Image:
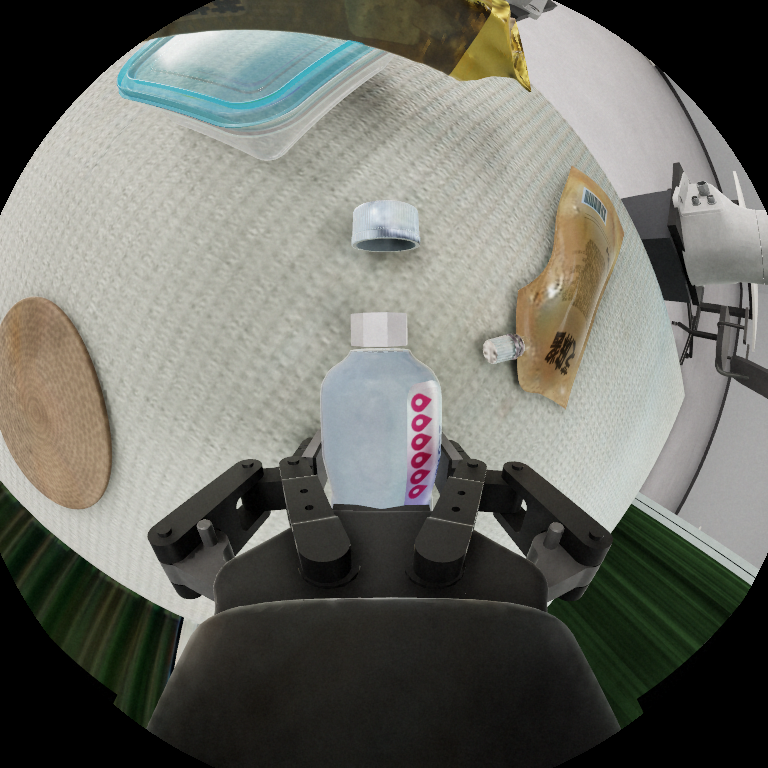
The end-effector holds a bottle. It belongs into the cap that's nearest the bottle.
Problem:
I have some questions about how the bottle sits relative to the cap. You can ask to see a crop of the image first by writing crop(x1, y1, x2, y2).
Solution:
crop(150, 210, 520, 580)
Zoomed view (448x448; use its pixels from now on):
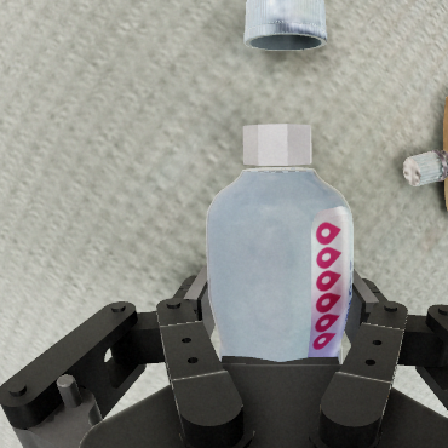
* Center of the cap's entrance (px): [285, 42]
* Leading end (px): [278, 125]
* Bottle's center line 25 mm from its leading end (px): [278, 193]
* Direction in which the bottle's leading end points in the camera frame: [0.00, -0.98, -0.20]
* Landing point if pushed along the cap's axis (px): [277, 40]
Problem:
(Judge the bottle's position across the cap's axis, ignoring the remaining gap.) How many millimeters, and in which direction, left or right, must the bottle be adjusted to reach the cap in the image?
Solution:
3 mm, right
